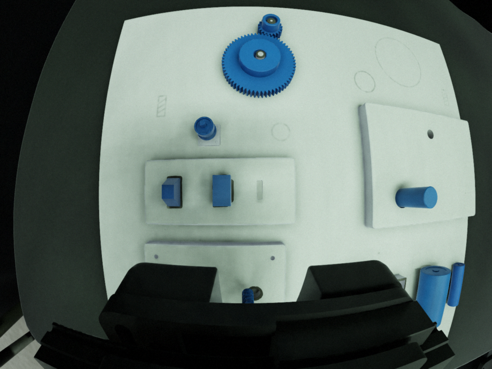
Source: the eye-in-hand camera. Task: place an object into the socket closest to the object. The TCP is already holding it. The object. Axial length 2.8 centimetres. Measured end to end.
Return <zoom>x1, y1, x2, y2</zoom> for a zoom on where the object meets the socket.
<zoom>210, 230, 310, 330</zoom>
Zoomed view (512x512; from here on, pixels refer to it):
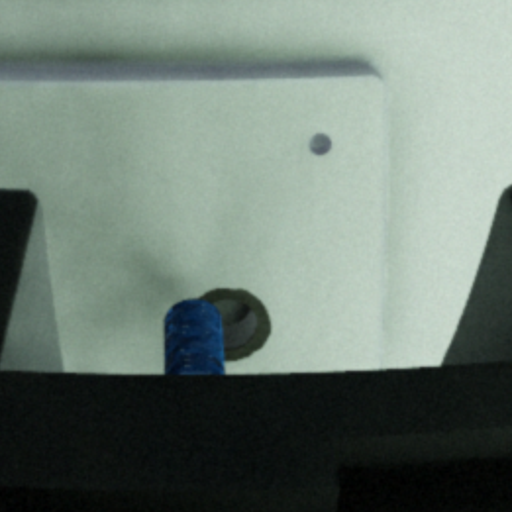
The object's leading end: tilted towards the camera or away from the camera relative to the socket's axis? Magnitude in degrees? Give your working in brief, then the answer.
Leading end at (192, 318)
10 mm back along its center line: (193, 360)
If it were straight, that would be at (194, 346)
The difference has a component of 14.4 px away from the camera
At about 6.4 px/mm, that's 14.4 / 6.4 = 2.2 mm
Its rear end leans asin(2.2 / 10) = 13° that way, so its leading end points towards the camera
Answer: 13° towards
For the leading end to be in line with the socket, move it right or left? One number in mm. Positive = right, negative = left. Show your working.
Leading end at (192, 318), socket at (228, 325)
Gap along the axis ≈ 8.8 mm
Pushed straight in, it lands at (191, 296)
Its miss has a component of 33.8 px left
Scale that way ≈ 6.61 px/mm
Offset = 33.8 / 6.61 = 5.1 mm
Answer: 5.1
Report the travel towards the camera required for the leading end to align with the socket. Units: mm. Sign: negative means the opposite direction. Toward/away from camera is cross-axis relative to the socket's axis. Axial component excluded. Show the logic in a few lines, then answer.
Leading end at (192, 318), socket at (228, 325)
Gap along the axis ≈ 8.8 mm
Pushed straight in, it lands at (191, 296)
Its miss has a component of 31.7 px towards the camera
Scale that way ≈ 5.89 px/mm
Offset = 31.7 / 5.89 = 5.4 mm
Answer: -5.4
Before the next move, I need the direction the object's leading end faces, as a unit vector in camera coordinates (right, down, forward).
[0.00, -0.18, 0.98]
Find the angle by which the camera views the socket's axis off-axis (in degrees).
24
